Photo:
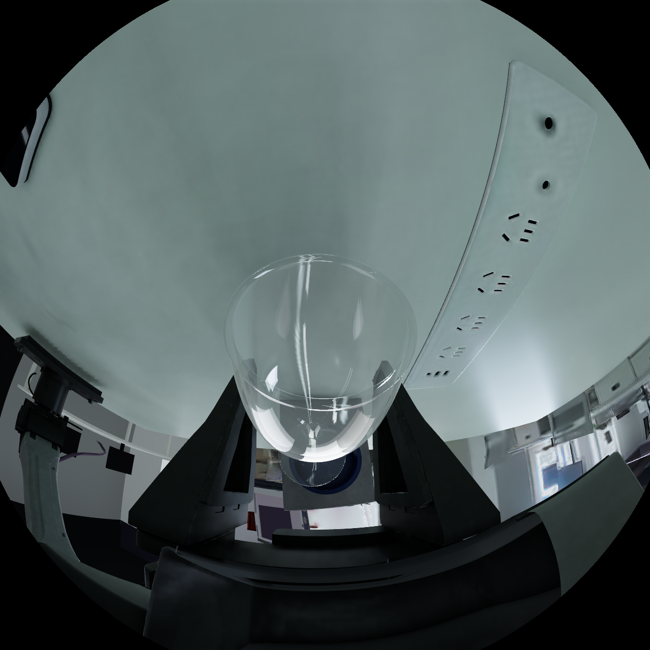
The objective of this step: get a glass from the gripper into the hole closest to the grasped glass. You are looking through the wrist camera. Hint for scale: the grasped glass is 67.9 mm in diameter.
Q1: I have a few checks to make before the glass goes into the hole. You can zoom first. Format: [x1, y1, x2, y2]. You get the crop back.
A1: [210, 280, 520, 590]
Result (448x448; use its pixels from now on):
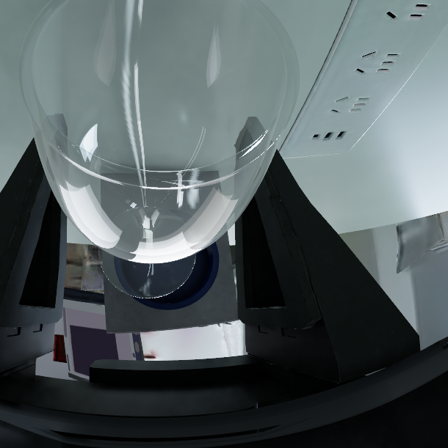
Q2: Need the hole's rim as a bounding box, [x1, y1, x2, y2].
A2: [120, 215, 212, 303]
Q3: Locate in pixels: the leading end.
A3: x=147, y=252
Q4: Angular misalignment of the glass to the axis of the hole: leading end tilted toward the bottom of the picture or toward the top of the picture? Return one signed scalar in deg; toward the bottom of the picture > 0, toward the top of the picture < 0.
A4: 2
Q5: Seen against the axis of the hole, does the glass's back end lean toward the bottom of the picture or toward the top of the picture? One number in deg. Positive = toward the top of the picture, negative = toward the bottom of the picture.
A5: 2
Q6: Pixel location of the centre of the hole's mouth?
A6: x=167, y=258
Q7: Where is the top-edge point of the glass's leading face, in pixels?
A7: x=148, y=207
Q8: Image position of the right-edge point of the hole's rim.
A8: x=213, y=258
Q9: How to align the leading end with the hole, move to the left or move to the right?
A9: Right
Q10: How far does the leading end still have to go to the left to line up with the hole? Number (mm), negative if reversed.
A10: -16
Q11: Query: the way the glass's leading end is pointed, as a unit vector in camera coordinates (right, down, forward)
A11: [-0.06, 0.63, 0.78]
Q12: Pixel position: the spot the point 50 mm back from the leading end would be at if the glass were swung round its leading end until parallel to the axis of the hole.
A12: x=157, y=241
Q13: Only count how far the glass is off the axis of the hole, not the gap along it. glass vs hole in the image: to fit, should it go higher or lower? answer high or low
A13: low
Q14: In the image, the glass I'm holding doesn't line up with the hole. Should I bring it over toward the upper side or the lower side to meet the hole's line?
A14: lower
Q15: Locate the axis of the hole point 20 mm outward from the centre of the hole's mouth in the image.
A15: x=172, y=255
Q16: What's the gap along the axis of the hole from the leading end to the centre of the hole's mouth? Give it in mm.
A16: Can't tell exactly when looking along the axis: about 0 to 28 mm. A side view would settle it.
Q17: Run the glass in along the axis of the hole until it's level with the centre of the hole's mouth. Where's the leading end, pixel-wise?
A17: x=145, y=253
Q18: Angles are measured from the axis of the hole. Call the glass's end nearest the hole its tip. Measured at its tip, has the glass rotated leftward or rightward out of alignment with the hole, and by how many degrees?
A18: Rightward, 6°
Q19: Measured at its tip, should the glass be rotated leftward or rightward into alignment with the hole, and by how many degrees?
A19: Leftward, 6°
